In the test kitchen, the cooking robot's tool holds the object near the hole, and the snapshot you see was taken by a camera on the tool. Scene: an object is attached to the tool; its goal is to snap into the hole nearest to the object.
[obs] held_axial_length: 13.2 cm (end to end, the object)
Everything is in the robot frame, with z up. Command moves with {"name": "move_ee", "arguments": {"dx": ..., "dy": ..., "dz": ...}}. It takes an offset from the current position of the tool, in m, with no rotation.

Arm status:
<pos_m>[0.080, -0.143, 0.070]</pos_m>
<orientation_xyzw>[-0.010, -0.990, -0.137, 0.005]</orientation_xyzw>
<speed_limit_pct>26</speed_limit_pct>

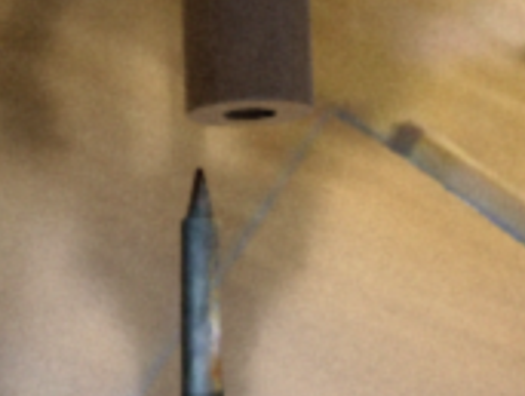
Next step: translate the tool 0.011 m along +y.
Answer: {"name": "move_ee", "arguments": {"dx": 0.000, "dy": 0.011, "dz": 0.000}}
